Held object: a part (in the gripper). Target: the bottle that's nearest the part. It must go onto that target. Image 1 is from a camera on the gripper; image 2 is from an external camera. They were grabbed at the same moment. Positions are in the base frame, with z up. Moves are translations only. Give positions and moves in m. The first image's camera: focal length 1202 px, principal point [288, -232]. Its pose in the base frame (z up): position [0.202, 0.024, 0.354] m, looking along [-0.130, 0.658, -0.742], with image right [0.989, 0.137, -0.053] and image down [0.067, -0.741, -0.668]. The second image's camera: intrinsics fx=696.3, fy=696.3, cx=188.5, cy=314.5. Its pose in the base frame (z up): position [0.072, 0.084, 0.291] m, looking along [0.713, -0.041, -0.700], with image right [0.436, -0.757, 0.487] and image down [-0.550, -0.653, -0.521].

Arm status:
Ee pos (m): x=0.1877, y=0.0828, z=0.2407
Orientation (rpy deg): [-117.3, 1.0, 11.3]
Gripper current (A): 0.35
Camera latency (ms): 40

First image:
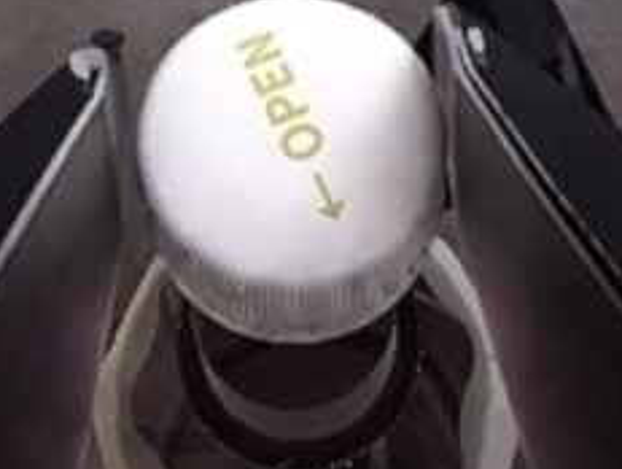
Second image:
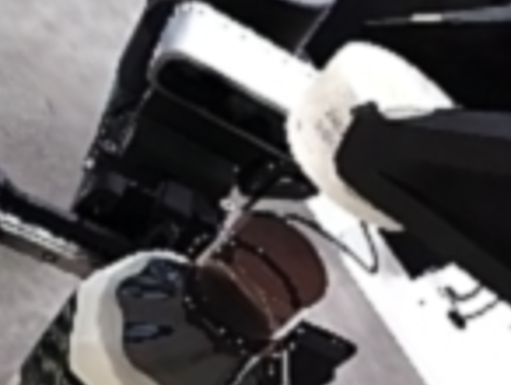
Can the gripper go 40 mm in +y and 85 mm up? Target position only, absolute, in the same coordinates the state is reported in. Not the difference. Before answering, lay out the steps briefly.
Now at x=0.1877, y=0.0828, z=0.2407
Move by x=0.0000, y=0.0400, z=0.0850
x: 0.1877 + 0.0000 = 0.1877
y: 0.0828 + 0.0400 = 0.1228
z: 0.2407 + 0.0850 = 0.3257
Answer: x=0.1877, y=0.1228, z=0.3257

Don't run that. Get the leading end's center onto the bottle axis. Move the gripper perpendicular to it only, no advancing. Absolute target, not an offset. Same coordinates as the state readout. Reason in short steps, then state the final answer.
Now at x=0.1877, y=0.0828, z=0.2407
Move by x=-0.0011, y=-0.0022, z=0.0000
x: 0.1877 - 0.0011 = 0.1866
y: 0.0828 - 0.0022 = 0.0806
z: 0.2407 + 0.0000 = 0.2407
Answer: x=0.1866, y=0.0806, z=0.2407
